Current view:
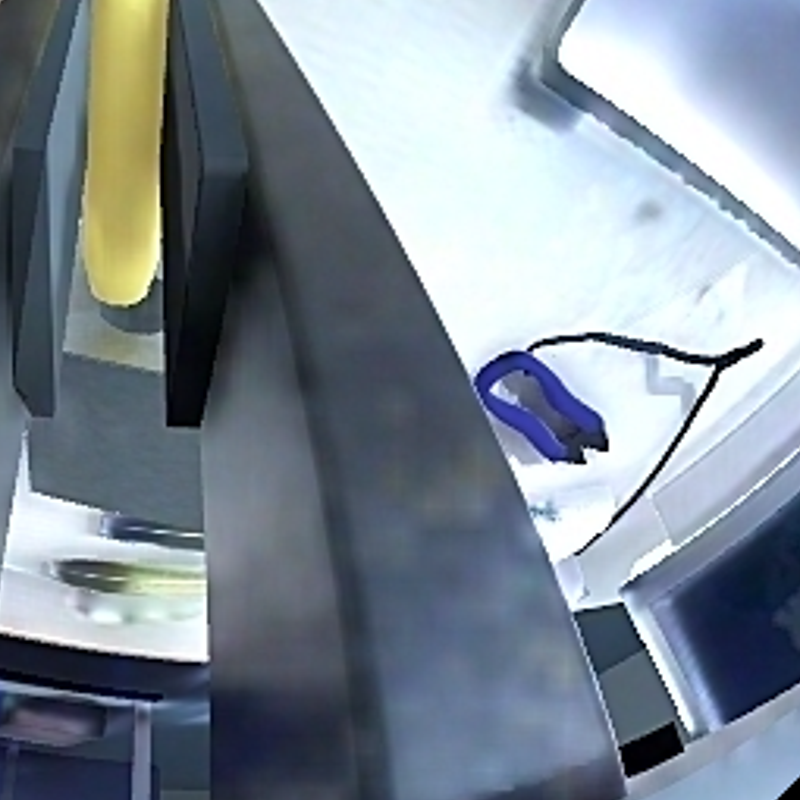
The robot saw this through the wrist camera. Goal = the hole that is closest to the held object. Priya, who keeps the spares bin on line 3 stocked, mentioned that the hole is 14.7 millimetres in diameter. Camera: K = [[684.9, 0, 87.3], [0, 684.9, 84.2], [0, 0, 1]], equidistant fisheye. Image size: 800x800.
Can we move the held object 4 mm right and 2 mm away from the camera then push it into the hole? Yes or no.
Yes. It's already straight, so go ahead.
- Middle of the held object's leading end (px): (119, 296)
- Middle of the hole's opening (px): (140, 303)
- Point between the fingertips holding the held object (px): (130, 44)
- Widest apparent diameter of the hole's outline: 88 px
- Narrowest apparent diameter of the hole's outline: 59 px
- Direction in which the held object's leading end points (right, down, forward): [-0.01, 0.92, 0.40]
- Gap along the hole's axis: 3 mm
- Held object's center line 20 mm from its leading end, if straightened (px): (125, 193)
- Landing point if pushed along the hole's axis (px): (118, 310)
